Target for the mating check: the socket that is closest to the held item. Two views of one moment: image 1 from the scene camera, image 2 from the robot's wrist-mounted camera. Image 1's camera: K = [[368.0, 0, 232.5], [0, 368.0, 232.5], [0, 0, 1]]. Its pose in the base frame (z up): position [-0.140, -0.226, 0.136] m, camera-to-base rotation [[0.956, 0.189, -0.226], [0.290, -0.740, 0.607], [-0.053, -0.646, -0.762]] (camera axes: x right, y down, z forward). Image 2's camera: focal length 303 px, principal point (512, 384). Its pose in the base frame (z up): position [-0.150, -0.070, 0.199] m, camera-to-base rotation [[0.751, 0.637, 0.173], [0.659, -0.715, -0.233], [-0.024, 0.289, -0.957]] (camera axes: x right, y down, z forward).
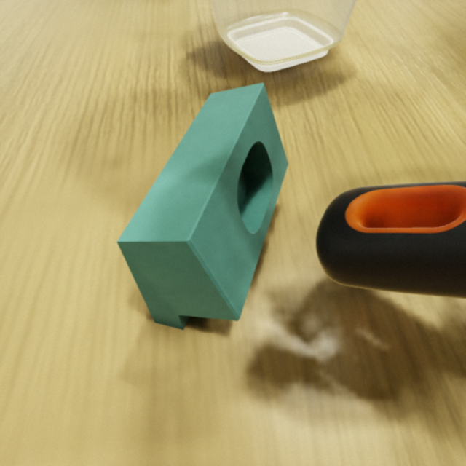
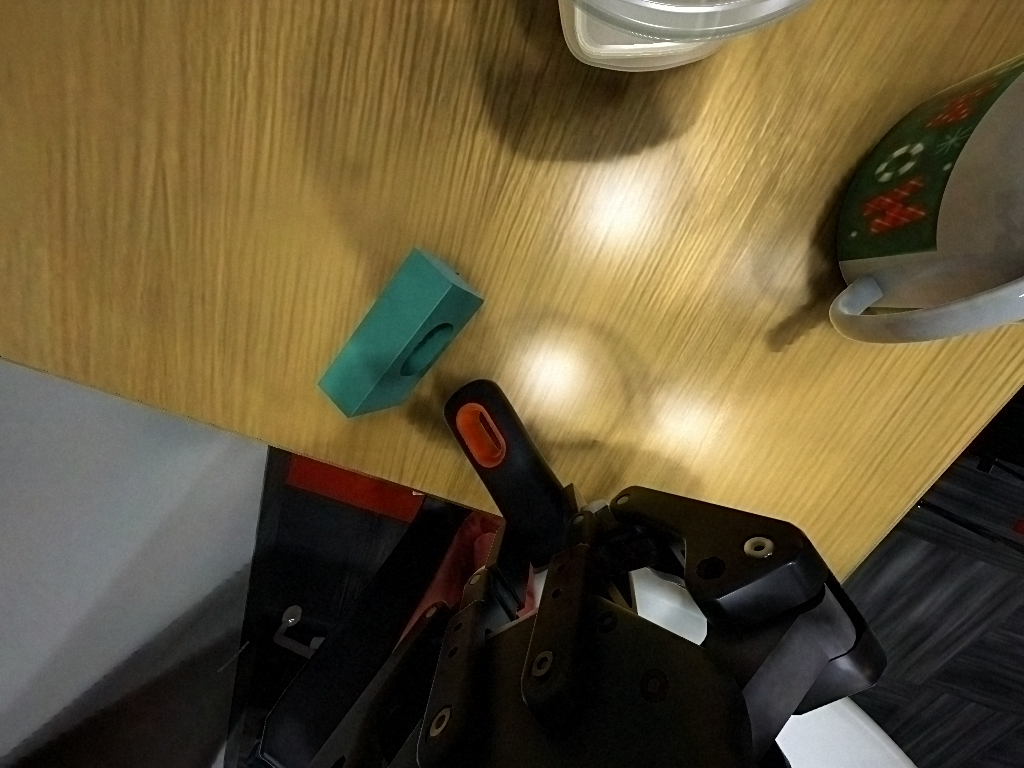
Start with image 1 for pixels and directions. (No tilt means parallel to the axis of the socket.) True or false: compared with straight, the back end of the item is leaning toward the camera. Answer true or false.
true
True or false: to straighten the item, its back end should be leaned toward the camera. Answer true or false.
false
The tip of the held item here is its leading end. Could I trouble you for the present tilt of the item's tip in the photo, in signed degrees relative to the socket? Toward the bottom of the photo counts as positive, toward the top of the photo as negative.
-5°
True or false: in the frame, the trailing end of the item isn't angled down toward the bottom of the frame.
False
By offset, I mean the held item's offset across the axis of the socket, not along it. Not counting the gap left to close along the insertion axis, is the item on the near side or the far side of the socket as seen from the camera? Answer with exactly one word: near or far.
far
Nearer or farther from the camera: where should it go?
nearer
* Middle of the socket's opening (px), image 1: (256, 185)
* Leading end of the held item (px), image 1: (324, 231)
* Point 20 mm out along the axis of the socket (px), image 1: (308, 181)
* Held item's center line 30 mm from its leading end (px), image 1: (412, 238)
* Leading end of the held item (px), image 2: (462, 388)
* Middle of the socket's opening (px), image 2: (427, 350)
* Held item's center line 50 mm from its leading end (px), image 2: (509, 461)
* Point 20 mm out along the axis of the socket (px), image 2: (452, 376)
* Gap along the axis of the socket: 24 mm
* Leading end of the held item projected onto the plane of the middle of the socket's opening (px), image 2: (435, 360)
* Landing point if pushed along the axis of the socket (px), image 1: (265, 232)
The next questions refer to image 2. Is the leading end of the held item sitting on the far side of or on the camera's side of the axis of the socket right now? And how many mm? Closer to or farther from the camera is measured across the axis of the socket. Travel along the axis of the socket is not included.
Far side, 20 mm
